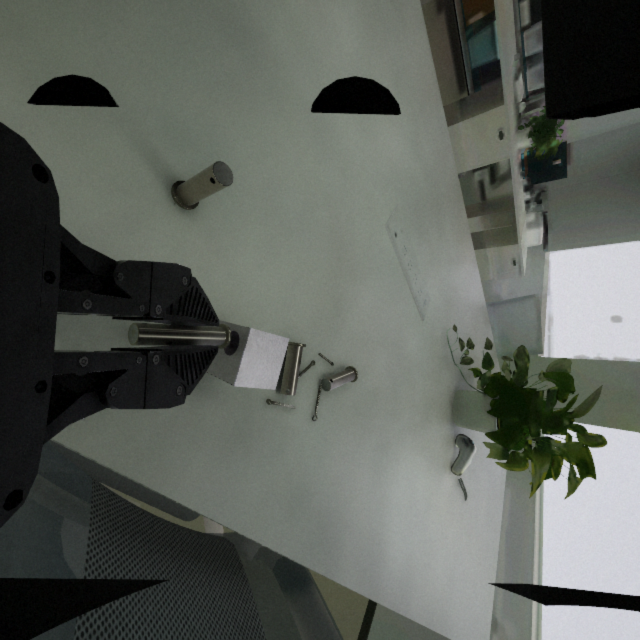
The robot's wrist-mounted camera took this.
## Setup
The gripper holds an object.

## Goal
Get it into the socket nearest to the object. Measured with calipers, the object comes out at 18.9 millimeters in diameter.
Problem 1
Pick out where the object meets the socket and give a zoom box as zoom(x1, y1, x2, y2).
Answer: zoom(90, 240, 260, 410)
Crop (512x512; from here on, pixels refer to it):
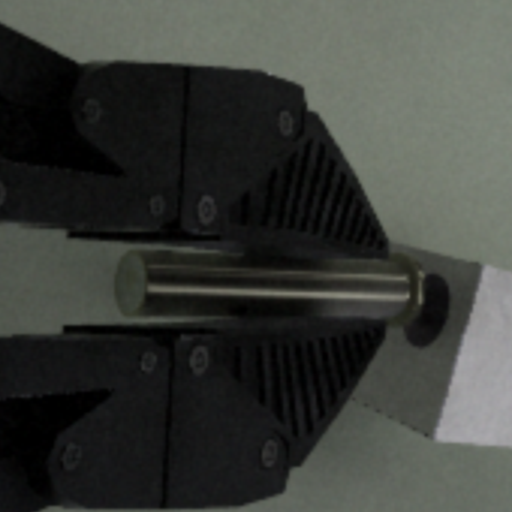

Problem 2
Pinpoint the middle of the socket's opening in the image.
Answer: x=425, y=310

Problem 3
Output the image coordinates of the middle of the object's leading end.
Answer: x=402, y=289

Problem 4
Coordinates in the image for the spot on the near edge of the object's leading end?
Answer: x=426, y=294

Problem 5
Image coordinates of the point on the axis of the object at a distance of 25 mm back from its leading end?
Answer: x=311, y=287

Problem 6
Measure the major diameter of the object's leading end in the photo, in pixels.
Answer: 75

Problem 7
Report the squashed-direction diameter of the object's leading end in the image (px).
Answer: 48

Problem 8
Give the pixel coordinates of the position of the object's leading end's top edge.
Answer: x=407, y=252

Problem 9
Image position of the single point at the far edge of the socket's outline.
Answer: x=405, y=305

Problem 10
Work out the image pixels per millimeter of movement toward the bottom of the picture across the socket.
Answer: 3.9

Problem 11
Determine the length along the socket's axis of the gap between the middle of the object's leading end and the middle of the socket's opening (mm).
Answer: 10.4

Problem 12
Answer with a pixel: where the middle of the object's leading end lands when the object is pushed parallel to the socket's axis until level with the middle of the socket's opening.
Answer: x=437, y=297

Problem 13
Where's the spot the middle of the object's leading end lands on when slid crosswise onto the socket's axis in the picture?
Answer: x=391, y=302

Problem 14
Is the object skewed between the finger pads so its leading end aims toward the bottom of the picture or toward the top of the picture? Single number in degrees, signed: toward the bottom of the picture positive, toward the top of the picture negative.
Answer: 0

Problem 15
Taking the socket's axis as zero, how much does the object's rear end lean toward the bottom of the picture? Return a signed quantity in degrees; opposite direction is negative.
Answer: +10

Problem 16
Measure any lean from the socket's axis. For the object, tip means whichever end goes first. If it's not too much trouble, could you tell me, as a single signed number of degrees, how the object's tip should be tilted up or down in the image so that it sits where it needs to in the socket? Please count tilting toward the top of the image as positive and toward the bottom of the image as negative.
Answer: -10°

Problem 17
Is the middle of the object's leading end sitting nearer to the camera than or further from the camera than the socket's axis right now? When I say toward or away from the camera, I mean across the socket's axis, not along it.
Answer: Nearer

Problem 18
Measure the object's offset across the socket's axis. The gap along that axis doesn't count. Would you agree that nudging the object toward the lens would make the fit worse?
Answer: Yes

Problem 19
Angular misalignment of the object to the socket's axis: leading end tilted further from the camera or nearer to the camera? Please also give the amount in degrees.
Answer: 6 degrees further
